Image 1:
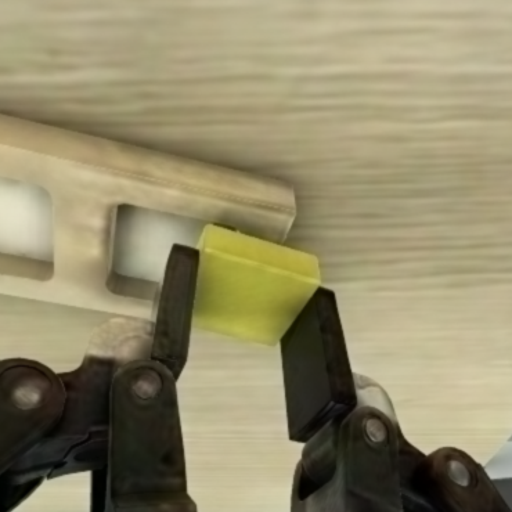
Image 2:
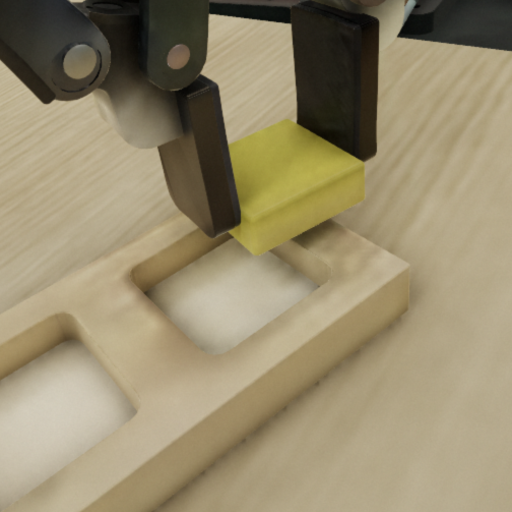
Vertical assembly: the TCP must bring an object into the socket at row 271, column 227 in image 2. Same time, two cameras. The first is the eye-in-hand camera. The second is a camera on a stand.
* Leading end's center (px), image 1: [243, 276]
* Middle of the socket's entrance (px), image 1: [169, 263]
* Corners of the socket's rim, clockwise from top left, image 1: [112, 200], [244, 229], [215, 313], [104, 293]
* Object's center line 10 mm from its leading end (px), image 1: [243, 302]
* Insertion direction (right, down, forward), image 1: [0.01, -0.72, 0.70]
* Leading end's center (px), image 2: [275, 200]
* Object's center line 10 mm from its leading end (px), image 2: [271, 165]
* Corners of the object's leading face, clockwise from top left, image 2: [189, 199], [290, 151], [367, 200], [256, 259]
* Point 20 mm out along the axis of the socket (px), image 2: [214, 201]
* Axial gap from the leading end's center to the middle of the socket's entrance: 5.8 mm
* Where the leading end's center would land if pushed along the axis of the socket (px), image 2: [277, 218]
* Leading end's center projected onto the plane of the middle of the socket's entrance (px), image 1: [243, 262]
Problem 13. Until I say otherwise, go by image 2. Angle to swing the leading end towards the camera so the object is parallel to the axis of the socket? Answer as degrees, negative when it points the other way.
0.0
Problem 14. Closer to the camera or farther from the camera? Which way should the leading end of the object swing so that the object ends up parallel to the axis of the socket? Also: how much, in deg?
0.0°
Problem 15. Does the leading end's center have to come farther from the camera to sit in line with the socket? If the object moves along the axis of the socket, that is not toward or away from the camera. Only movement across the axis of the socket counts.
No
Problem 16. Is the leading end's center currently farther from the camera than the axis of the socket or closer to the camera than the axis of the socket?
Farther
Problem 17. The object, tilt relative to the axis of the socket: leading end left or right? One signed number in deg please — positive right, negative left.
-0.1
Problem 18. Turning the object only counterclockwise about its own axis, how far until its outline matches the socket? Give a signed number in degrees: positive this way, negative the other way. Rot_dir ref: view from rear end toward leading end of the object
5.8
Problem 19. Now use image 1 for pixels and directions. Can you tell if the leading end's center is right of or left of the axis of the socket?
Right
